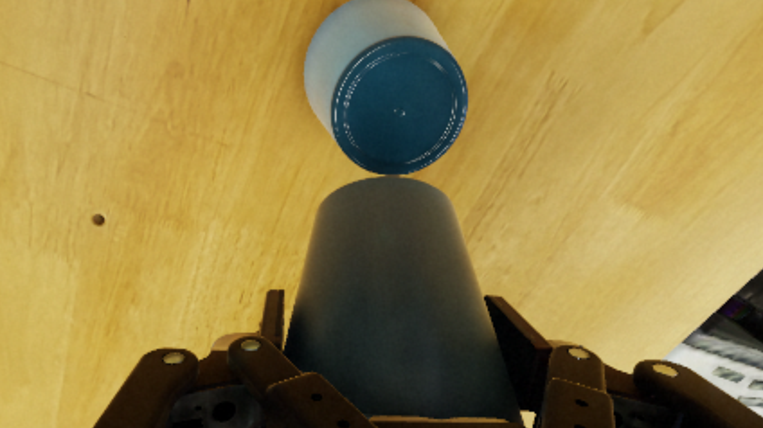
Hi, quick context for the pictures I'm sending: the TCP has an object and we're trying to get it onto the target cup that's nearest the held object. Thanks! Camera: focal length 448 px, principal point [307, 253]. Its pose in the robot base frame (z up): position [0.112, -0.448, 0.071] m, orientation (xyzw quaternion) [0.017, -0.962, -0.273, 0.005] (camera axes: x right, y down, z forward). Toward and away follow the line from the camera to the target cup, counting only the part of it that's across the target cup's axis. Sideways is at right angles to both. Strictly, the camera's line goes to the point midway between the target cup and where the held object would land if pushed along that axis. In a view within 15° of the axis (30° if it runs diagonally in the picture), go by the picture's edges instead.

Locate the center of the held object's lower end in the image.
[383, 218]

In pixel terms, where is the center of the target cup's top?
[399, 112]

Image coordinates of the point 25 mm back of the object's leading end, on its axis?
[385, 273]

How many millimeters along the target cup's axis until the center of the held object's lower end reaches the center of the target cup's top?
21.4 mm

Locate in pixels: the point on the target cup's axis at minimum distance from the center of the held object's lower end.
[410, 128]

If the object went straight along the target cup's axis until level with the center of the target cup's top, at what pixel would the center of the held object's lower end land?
[376, 195]

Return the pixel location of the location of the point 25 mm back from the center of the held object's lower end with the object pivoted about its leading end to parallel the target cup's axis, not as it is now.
[393, 250]

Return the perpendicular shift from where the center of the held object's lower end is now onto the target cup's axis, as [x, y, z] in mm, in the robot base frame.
[-5.3, -36.3, 0.0]

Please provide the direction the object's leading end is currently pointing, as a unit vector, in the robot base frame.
[-0.04, -0.47, -0.88]

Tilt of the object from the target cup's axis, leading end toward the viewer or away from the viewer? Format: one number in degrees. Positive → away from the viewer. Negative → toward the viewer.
-23.9

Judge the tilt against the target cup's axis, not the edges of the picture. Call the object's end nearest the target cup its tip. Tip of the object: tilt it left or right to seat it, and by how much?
Left by 15.7°

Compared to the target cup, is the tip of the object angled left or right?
Right.

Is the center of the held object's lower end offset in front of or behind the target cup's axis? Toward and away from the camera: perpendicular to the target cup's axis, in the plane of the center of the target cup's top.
behind

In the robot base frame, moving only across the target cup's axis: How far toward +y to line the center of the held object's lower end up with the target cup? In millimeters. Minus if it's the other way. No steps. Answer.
-36.3
